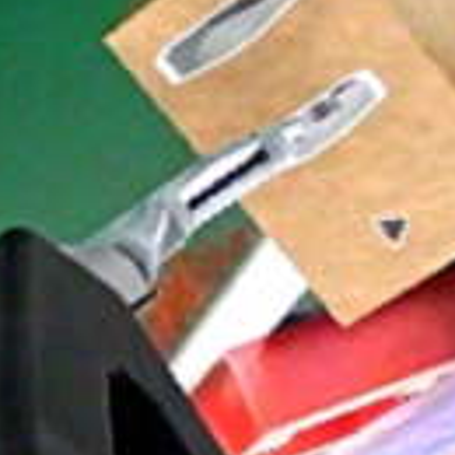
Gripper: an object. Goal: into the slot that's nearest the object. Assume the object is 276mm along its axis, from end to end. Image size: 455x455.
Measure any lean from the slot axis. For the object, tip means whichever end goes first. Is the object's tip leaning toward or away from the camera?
It's leaning away from the camera.

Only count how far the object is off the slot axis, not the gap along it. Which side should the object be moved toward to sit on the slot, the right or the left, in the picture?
right

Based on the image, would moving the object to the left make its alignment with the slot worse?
Yes

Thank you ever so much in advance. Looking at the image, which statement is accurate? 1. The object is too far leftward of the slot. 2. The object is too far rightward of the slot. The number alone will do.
1

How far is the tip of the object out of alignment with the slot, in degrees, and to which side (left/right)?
9 degrees, right

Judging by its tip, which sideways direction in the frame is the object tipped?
Right

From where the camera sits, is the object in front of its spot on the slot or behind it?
in front

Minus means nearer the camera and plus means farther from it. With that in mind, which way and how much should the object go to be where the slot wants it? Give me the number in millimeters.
+1.4 mm
